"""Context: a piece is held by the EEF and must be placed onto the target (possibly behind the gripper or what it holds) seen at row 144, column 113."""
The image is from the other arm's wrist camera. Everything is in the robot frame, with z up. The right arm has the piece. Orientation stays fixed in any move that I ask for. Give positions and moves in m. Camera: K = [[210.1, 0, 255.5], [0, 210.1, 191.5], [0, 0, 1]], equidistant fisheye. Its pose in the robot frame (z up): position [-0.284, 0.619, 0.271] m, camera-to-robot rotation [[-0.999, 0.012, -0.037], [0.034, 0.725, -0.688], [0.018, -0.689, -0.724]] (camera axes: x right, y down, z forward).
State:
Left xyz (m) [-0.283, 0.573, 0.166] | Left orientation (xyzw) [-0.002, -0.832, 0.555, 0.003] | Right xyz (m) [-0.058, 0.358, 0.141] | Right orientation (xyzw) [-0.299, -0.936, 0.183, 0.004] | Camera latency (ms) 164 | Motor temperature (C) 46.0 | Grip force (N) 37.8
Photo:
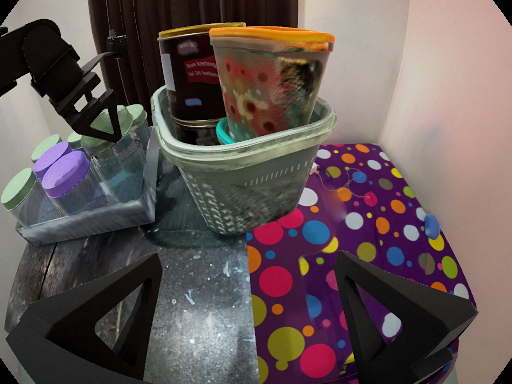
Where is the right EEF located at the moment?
[-0.058, 0.358, 0.141]

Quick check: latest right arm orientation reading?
[-0.299, -0.936, 0.183, 0.004]

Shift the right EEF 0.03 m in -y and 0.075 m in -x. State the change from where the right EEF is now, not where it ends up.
[-0.075, -0.030, 0.000]
